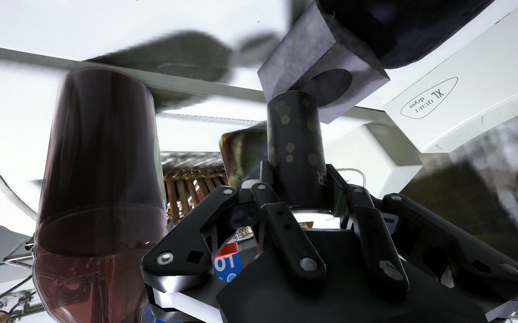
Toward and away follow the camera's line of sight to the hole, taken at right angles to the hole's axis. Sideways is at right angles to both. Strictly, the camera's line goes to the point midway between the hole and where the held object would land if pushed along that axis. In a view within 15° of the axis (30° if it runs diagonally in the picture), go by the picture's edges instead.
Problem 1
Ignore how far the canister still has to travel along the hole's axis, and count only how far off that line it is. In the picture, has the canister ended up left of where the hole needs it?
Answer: Yes
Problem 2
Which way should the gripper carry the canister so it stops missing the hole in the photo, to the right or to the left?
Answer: It should carry it to the right.
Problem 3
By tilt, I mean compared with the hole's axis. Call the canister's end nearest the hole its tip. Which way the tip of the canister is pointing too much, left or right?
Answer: It points too much to the right.
